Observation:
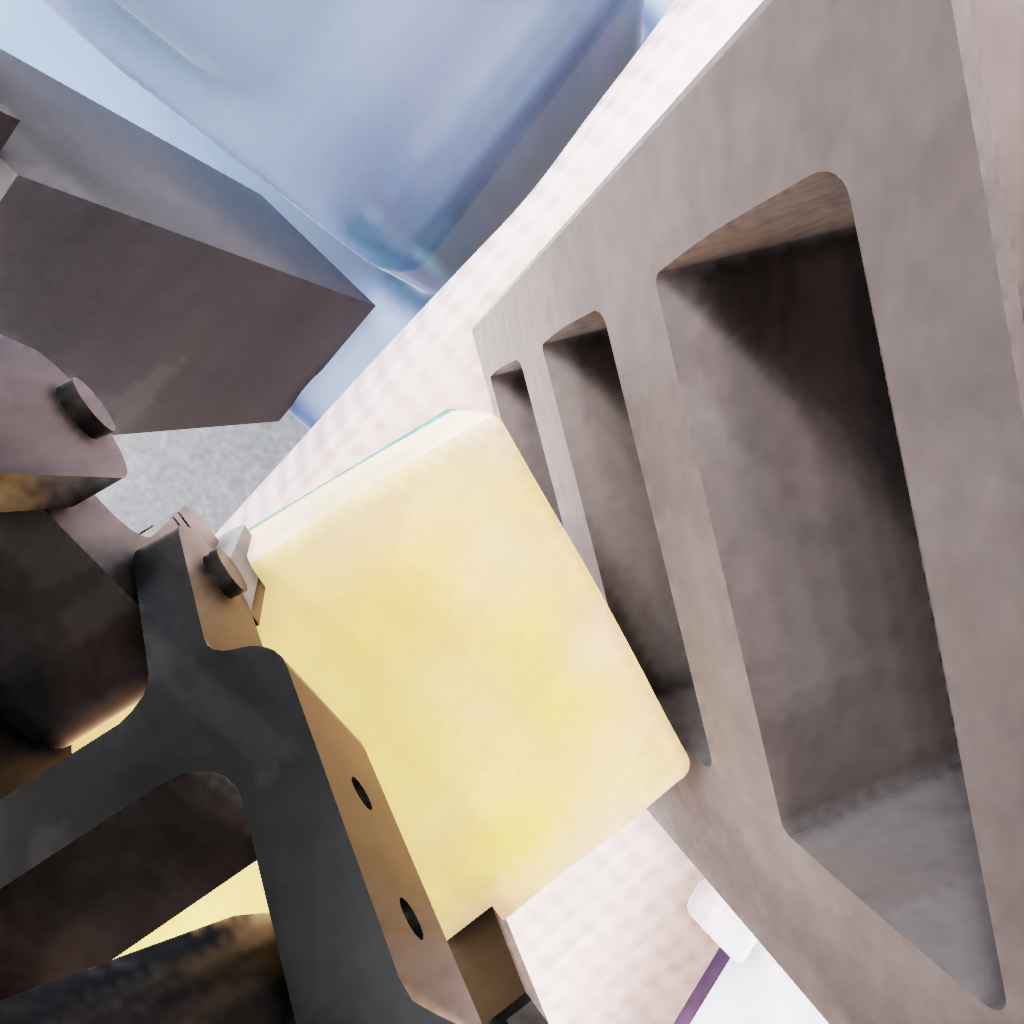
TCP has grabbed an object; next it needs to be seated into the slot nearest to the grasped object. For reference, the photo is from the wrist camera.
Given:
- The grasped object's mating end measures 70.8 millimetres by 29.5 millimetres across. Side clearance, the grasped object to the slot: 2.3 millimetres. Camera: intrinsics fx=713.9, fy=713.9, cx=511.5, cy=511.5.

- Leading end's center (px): (574, 582)
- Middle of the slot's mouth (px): (620, 538)
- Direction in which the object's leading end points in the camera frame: [0.82, -0.53, 0.20]
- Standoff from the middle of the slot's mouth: 10.4 mm
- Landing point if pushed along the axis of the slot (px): (629, 564)
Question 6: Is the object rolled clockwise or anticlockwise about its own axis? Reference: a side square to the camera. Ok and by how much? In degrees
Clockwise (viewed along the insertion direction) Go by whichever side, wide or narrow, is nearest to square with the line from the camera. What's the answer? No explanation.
24° clockwise
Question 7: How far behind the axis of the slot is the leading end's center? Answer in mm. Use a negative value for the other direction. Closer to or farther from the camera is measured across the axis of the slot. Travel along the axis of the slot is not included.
-0.4
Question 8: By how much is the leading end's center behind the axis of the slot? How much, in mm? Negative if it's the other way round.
-0.4
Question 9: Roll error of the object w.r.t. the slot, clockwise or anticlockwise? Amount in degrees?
6° clockwise
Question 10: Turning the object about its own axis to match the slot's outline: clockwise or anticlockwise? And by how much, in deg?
6° anticlockwise
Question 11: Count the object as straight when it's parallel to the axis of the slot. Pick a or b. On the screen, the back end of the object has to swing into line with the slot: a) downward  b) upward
b
